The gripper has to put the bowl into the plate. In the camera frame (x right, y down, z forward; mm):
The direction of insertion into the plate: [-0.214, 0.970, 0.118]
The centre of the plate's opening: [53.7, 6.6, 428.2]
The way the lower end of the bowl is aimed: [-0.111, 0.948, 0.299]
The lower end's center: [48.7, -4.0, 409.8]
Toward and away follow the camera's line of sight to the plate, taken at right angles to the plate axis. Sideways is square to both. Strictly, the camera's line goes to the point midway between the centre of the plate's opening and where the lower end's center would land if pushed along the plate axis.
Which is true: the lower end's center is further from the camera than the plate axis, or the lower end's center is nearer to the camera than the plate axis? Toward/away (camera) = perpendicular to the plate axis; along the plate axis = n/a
nearer
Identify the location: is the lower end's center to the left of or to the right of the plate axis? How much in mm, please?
left, 5.0 mm
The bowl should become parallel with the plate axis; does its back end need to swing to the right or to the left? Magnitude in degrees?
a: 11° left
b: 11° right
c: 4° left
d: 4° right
d
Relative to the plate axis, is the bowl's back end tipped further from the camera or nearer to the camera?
nearer
